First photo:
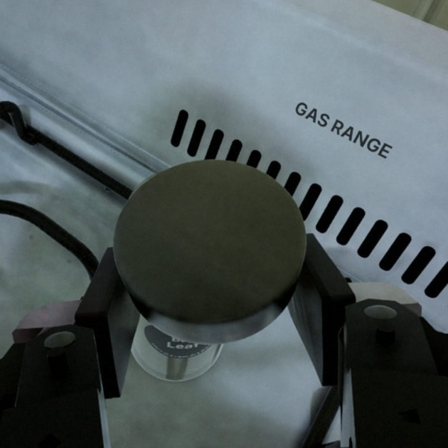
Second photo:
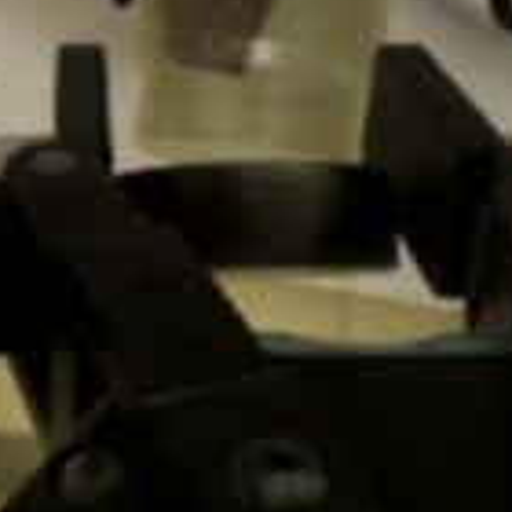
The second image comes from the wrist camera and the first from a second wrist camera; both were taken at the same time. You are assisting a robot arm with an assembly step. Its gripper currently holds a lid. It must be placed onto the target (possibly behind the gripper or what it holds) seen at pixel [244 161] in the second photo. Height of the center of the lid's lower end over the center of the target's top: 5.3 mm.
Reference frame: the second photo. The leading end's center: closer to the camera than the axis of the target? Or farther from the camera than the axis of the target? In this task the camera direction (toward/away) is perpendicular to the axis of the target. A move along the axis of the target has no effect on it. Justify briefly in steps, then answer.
The second photo: leading end at [239, 180], target at [244, 161]
The first photo: leading end at [211, 260], target at [192, 213]
Let g be the gap along the axis, d the offset away from the second photo's camera, and s the offset to the right in the second photo
s ≈ -0.4 mm
In the second photo it looks 2.9 mm out along the axis: 0.99 g + 0.12 d = 2.9
In the first photo it looks -11.0 mm out along the axis: 0.62 g + 0.75 d - 0.24 s = -11.0
Solving: g = 5.2 mm, d = -19.1 mm
Final answer: Closer

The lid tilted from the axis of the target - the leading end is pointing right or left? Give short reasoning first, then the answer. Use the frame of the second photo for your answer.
Leading end at [239, 180]
10 mm back along its center line: [243, 247]
If it were straight, that would be at [231, 247]
The difference has a component of 11.4 px right
At about 6.89 px/mm, that's 11.4 / 6.89 = 1.7 mm
Its back end leans asin(1.7 / 10) = 10° that way, so its leading end points left
Final answer: Left

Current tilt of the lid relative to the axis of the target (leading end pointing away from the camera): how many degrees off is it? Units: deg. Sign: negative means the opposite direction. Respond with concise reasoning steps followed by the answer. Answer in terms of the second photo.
If it were straight, the lid would be seen about 84° from end-on
It's seen about 83° from end-on
Its back end leans 84 - 83 = 1° closer to the camera, so its leading end points farther from the camera
Final answer: 1
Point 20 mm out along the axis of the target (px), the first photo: [198, 164]
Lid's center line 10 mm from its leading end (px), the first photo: [209, 239]
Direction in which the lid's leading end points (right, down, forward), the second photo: [-0.01, -0.97, 0.22]
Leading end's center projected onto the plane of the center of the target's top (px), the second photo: [243, 145]
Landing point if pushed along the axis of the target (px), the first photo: [208, 271]
